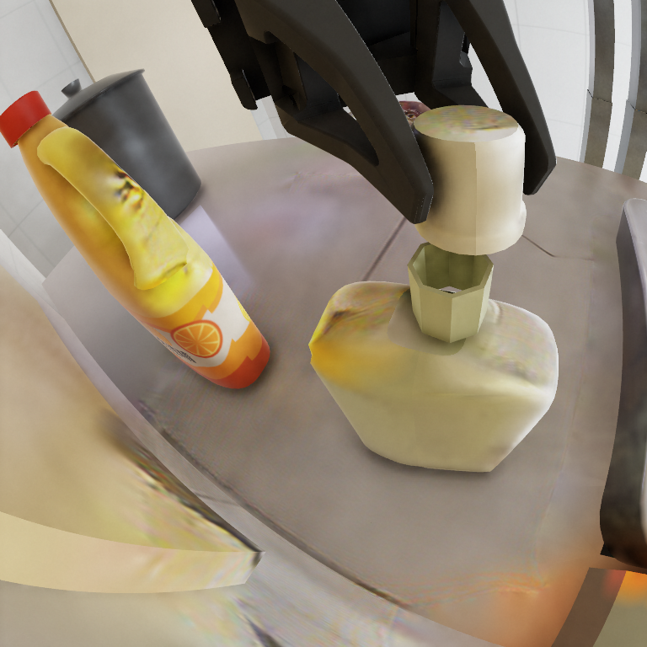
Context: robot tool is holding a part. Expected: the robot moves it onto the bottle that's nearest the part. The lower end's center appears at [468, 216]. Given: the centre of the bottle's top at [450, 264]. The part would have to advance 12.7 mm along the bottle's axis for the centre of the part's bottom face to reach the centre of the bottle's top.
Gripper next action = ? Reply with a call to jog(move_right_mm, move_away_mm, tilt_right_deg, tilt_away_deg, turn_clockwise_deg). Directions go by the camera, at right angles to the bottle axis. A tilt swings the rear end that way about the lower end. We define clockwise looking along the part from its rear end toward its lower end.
jog(-4.9, -5.6, 0, 1, 0)
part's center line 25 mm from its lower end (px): [466, 127]
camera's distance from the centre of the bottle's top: 9.3 cm
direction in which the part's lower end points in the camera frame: [0.29, 0.57, 0.77]
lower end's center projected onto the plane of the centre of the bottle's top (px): [467, 251]
